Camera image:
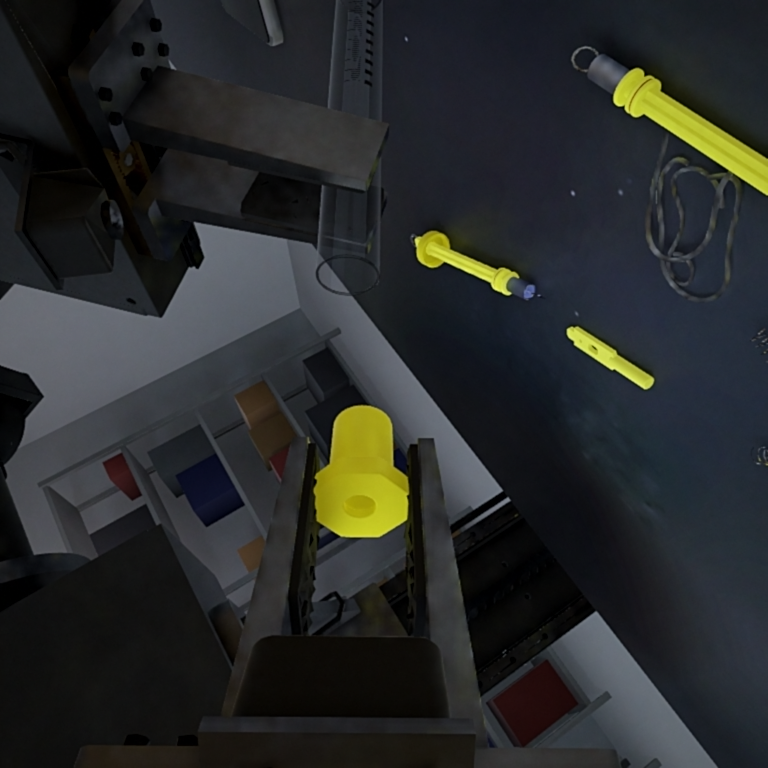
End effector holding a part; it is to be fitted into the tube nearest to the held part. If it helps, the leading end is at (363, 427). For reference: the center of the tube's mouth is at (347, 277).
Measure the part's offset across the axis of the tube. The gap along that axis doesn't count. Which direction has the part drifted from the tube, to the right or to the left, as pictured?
It has drifted to the right.
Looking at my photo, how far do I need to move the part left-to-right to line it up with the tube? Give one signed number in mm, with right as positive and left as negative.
-6 mm
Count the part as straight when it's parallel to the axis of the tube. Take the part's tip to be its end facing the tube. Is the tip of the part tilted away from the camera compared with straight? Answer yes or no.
yes
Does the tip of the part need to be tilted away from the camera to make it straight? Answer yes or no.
no
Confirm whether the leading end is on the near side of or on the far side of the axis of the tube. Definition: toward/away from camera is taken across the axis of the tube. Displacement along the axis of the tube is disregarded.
far side
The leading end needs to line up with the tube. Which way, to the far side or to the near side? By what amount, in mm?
10 mm to the near side
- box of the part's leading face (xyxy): [333, 404, 392, 448]
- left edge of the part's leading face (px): (333, 425)
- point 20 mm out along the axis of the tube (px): (345, 334)
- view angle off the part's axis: 42°
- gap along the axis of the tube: 44 mm
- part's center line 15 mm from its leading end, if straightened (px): (361, 478)
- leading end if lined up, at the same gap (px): (341, 411)
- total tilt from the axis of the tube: 24°
